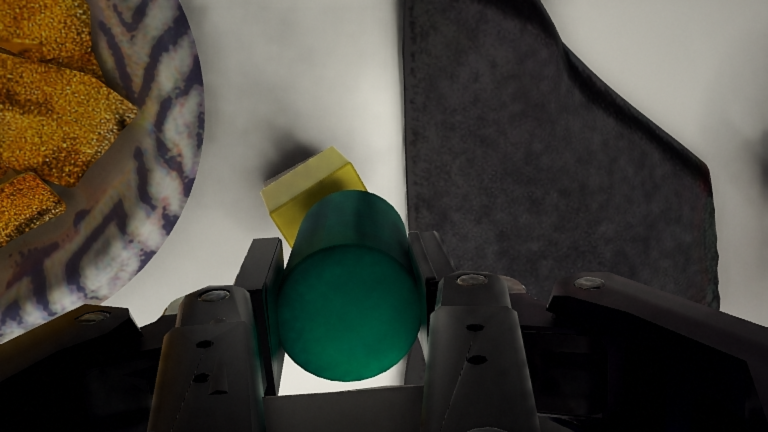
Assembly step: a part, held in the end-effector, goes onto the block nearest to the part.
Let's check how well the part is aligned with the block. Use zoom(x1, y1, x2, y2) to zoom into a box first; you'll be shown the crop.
zoom(230, 82, 580, 432)
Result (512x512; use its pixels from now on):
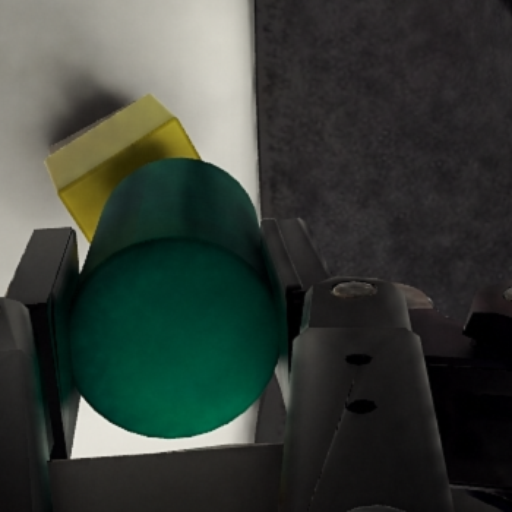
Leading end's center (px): (178, 234)
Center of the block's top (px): (151, 210)
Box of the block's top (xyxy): [55, 115, 241, 301]
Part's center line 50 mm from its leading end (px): (178, 334)
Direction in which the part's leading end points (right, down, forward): [-0.04, -0.25, 0.97]
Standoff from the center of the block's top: 23 mm
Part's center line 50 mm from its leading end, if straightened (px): (263, 333)
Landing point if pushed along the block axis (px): (151, 202)
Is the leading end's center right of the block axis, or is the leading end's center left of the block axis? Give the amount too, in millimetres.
0 mm
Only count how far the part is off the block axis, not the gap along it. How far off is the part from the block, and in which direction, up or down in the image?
2 mm up
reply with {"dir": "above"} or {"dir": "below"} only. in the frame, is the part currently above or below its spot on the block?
{"dir": "above"}
